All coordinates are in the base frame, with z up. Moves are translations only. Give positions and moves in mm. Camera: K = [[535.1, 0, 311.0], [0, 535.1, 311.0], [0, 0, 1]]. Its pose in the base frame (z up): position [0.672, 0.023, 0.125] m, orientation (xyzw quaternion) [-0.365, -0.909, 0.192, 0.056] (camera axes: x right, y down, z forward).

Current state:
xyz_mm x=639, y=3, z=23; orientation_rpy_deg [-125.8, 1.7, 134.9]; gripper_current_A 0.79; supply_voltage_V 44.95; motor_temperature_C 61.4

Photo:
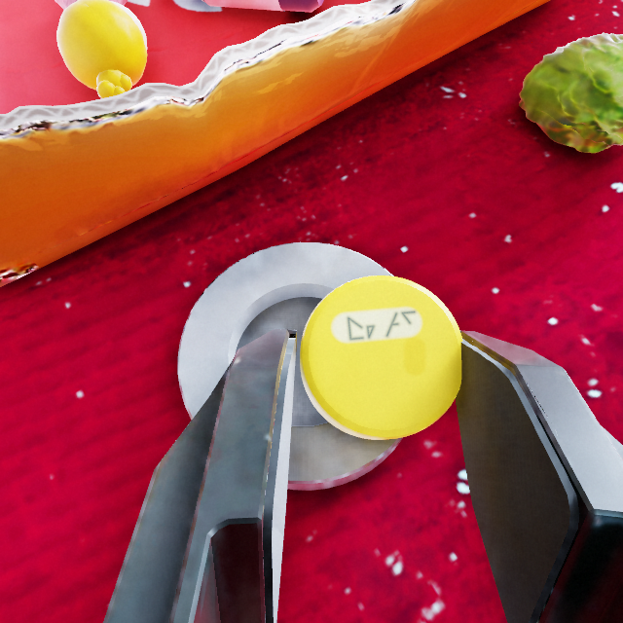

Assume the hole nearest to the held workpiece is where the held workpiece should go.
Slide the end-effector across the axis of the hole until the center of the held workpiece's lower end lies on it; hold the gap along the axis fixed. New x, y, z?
x=648, y=-10, z=23
